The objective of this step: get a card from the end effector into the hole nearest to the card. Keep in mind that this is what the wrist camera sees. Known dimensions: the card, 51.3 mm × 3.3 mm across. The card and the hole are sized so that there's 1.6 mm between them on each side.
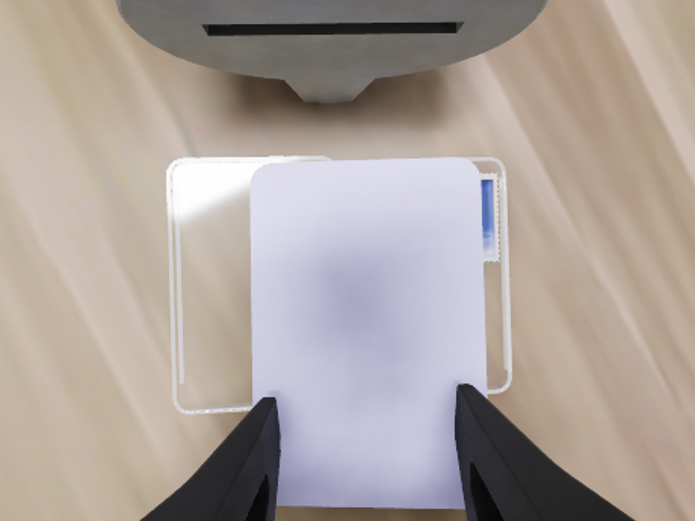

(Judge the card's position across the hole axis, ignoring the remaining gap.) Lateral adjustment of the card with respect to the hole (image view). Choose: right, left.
Left

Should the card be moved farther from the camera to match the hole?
No

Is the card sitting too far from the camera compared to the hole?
Yes

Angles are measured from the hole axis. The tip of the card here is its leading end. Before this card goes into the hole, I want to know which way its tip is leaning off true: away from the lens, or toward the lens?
Away from the lens

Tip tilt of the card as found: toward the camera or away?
As found, the tip is tilted 2° away from the camera.

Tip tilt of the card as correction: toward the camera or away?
As correction, the tip should be tilted 2° toward the camera.
